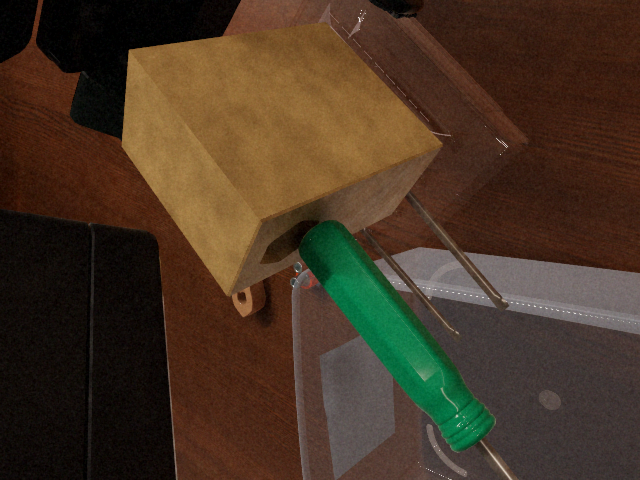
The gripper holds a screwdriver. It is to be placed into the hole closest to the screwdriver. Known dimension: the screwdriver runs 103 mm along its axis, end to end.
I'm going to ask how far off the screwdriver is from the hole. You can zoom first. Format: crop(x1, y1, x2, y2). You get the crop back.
crop(220, 130, 510, 420)
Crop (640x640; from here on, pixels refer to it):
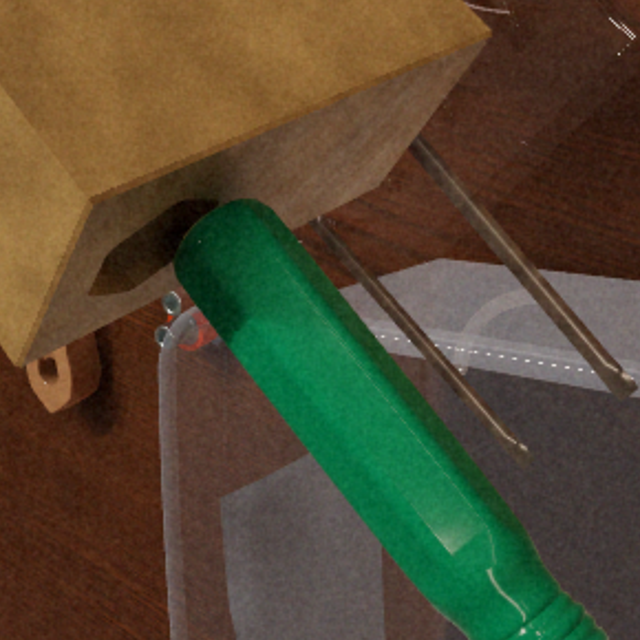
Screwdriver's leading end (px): (208, 222)
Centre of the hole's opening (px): (154, 248)
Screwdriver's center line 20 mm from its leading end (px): (333, 381)
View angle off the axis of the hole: 72°
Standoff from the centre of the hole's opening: 1 mm
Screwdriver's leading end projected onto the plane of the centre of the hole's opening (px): (199, 212)

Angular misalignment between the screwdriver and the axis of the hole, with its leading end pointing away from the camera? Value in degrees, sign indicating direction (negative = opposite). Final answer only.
0

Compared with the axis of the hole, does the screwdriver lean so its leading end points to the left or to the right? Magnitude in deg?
1° right
